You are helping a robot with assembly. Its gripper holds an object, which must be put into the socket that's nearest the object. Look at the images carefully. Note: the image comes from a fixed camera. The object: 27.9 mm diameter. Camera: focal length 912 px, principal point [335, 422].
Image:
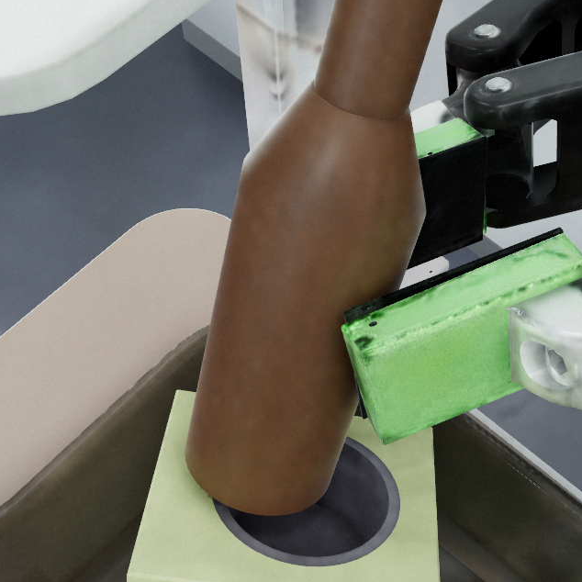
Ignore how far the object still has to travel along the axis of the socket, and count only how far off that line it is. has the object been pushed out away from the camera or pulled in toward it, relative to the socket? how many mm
pushed out away from the camera, 4.0 mm
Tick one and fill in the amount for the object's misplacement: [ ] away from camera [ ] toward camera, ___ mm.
Away from camera, 4.0 mm
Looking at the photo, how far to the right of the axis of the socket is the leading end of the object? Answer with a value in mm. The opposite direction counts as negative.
-9.8
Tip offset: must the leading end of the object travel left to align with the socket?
No
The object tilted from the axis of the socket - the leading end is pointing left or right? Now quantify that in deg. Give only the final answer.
Left, 5°
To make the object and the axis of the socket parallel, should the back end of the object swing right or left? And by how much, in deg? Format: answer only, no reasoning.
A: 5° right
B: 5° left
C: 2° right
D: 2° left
B
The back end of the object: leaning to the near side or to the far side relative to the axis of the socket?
Far side
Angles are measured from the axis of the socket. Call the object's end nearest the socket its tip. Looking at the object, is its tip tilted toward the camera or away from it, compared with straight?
toward
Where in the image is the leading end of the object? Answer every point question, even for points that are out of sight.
[258, 460]
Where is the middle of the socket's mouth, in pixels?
[306, 490]
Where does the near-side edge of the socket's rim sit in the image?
[297, 555]
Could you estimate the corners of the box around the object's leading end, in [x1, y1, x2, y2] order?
[184, 410, 330, 516]
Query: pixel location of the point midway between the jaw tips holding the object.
[316, 313]
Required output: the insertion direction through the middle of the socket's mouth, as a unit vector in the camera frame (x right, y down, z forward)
[-0.16, 0.72, 0.67]
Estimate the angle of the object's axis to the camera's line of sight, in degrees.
47°
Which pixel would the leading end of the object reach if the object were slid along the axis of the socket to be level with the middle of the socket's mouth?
[258, 466]
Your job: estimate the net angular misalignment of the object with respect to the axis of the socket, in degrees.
6°
